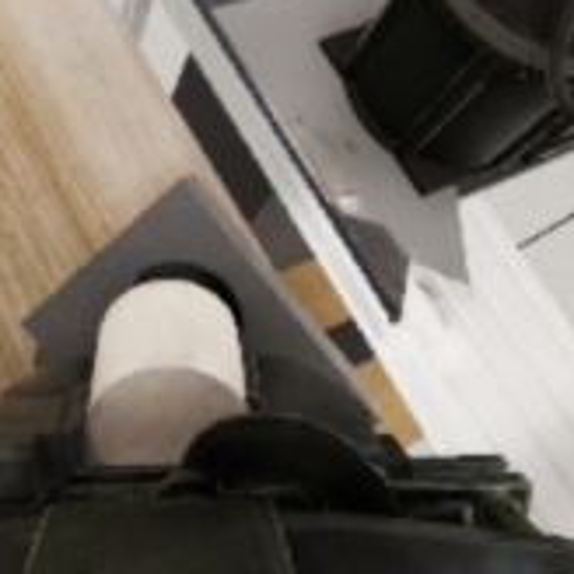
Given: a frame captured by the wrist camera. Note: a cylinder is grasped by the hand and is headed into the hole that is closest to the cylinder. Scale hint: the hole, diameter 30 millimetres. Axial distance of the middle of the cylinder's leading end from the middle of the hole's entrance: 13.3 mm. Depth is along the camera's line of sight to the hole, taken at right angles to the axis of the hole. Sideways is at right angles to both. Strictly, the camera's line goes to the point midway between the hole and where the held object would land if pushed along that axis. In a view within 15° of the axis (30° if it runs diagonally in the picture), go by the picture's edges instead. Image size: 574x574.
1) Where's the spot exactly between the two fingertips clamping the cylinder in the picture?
[170, 404]
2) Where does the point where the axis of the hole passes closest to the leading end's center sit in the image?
[168, 342]
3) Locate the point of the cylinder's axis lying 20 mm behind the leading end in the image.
[168, 396]
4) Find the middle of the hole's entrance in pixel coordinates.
[176, 326]
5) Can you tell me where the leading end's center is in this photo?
[167, 340]
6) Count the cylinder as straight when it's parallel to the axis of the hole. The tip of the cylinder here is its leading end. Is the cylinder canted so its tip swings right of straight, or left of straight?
Left
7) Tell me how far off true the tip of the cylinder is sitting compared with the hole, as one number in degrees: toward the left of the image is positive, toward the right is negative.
15°
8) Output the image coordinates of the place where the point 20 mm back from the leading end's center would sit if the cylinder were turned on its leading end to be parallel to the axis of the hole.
[151, 370]
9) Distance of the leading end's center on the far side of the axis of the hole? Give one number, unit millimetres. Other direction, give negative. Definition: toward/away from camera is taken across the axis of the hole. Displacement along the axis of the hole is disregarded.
-0.5
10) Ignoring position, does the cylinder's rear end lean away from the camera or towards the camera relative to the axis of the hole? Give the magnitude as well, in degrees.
10° away
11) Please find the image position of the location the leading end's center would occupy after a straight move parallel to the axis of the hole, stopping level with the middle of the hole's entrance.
[176, 323]
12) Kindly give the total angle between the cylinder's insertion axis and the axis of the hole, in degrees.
18
